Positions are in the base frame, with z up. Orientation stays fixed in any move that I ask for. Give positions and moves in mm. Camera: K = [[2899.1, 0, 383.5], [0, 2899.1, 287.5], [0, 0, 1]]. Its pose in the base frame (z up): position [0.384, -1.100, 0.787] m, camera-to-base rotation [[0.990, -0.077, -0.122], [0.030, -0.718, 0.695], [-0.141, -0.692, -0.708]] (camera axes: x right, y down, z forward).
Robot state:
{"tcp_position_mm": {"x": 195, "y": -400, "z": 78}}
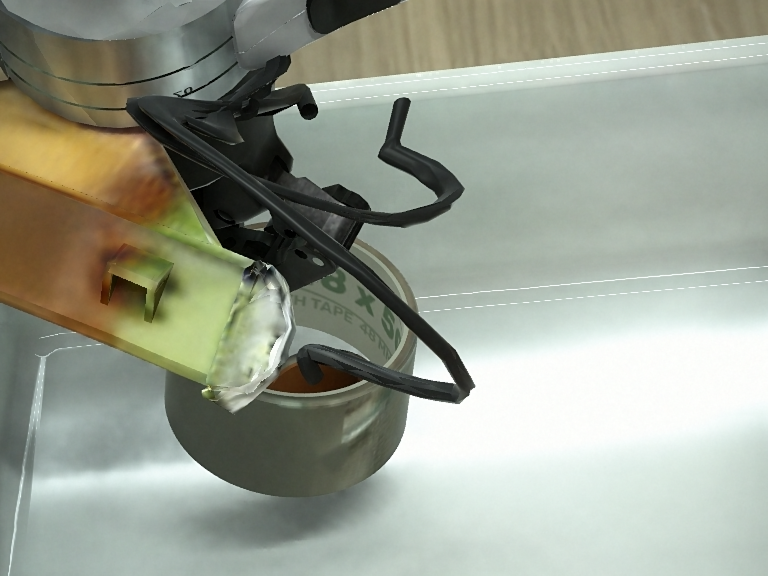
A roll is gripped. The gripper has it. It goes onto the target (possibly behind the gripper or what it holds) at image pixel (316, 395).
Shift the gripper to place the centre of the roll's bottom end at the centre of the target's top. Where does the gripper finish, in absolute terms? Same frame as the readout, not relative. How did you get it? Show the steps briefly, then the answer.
Now at {"x": 195, "y": -400, "z": 78}
Move by {"x": 8, "y": 14, "z": -13}
x: 195 + 8 = 203
y: -400 + 14 = -386
z: 78 - 13 = 65
=> {"x": 203, "y": -386, "z": 65}
